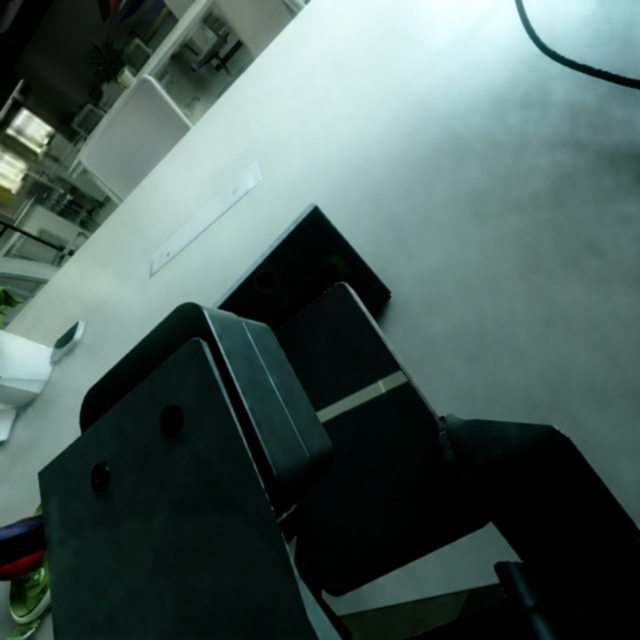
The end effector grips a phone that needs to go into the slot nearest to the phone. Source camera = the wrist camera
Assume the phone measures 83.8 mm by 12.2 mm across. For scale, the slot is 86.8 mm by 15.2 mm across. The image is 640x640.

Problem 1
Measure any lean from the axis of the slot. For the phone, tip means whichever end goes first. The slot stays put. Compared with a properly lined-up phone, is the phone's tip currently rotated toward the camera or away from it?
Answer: The tip is rotated 21.5° toward the camera.

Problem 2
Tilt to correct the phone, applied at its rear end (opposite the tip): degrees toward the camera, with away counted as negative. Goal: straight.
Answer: 21.5°

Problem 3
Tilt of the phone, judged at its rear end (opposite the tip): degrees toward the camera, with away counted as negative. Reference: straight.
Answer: -21.5°
